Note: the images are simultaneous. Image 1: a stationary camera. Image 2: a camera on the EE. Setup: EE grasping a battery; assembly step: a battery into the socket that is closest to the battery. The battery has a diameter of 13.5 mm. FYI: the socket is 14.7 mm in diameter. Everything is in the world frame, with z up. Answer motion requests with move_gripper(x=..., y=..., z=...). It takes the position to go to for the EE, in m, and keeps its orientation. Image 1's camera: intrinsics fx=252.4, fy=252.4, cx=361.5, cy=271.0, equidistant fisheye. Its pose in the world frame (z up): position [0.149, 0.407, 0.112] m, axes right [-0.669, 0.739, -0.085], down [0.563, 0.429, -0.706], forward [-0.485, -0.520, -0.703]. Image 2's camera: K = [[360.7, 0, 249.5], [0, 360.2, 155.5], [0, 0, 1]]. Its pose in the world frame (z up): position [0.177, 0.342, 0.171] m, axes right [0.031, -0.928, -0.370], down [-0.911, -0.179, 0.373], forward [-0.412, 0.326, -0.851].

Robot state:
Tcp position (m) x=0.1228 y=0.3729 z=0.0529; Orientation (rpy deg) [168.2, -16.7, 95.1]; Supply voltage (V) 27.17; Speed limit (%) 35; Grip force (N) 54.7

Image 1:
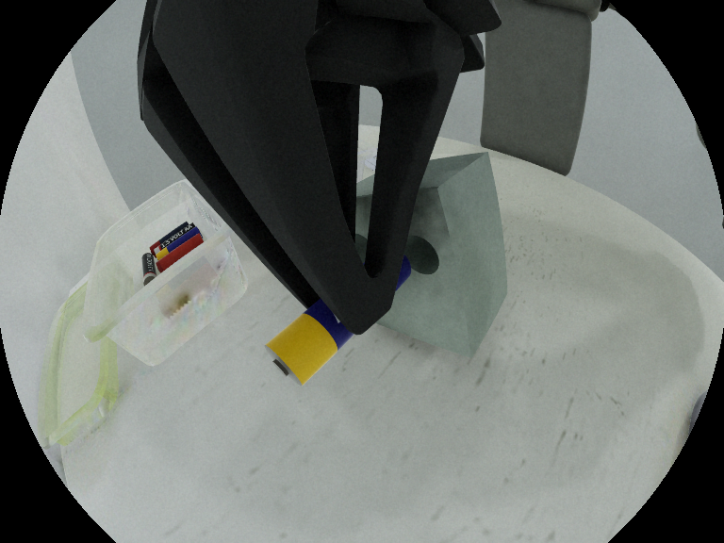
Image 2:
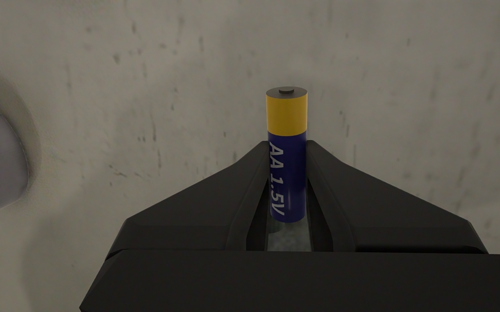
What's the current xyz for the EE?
x=0.1228 y=0.3729 z=0.0529
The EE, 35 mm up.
move_gripper(x=0.1228, y=0.3729, z=0.0879)
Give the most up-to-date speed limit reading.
35%
